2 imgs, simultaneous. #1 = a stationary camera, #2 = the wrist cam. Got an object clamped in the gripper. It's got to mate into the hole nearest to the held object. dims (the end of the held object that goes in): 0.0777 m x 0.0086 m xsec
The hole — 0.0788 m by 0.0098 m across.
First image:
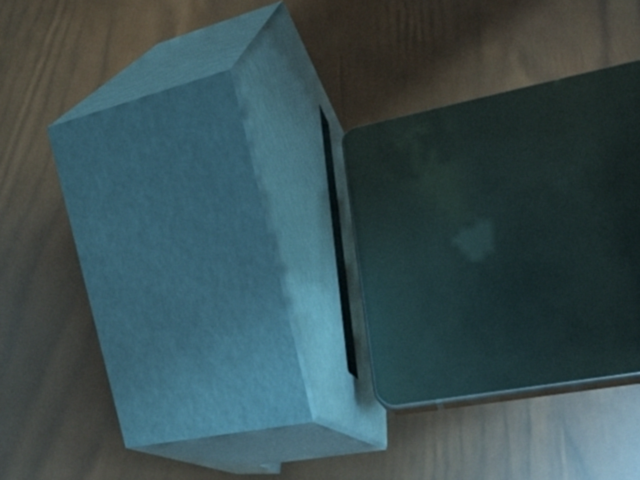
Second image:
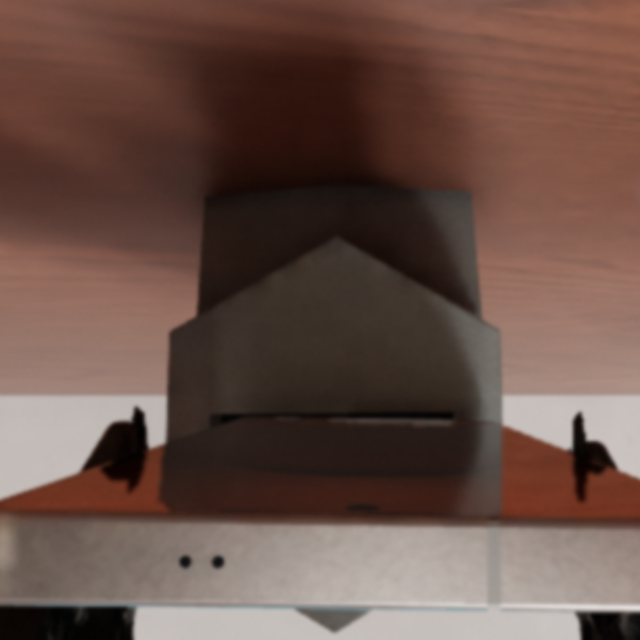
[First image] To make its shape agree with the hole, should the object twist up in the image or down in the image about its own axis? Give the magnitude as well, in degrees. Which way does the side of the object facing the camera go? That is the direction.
down, 1°
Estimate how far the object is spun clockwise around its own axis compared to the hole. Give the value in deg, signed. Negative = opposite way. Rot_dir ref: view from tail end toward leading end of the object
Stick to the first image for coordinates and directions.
+1
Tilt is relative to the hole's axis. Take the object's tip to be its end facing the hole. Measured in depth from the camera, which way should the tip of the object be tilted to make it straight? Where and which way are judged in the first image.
Away from the camera
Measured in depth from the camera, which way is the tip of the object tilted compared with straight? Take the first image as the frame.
Toward the camera
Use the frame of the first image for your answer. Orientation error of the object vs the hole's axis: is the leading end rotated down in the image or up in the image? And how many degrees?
up, 1°
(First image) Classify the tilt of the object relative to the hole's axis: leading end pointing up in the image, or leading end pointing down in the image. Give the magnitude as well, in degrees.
up, 1°
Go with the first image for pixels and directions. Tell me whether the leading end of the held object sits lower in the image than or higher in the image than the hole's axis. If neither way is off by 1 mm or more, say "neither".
lower
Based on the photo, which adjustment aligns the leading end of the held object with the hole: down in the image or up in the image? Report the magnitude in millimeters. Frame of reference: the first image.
up, 8.8 mm
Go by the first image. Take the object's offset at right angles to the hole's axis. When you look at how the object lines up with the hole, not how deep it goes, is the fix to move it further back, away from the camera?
Yes
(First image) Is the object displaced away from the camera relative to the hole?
No
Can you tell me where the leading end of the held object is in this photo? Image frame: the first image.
(357, 257)
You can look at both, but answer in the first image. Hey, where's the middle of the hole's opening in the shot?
(336, 227)
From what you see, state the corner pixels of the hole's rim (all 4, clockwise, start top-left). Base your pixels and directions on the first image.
(318, 102), (328, 122), (358, 380), (347, 371)
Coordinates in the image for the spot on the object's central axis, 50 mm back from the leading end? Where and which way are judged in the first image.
(564, 218)
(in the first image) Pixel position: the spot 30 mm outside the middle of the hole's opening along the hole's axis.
(450, 201)
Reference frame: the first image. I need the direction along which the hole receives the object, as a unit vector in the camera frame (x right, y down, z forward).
[-0.95, 0.21, 0.24]
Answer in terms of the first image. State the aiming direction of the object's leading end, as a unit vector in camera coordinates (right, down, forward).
[-0.96, 0.19, 0.19]
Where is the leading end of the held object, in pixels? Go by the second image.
(367, 432)
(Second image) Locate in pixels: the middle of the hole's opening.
(335, 429)
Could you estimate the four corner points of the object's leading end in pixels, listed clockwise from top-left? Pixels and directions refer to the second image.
(247, 416), (488, 420), (488, 448), (245, 444)
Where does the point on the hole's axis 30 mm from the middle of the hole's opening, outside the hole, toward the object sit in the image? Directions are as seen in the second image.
(330, 443)
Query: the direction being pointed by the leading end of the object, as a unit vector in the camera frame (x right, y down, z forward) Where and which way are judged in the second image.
[-0.02, 0.18, 0.98]
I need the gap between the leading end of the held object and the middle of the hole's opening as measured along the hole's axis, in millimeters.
4.7 mm
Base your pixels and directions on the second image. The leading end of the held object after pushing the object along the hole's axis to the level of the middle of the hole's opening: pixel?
(367, 430)
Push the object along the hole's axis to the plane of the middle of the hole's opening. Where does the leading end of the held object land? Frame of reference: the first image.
(340, 261)
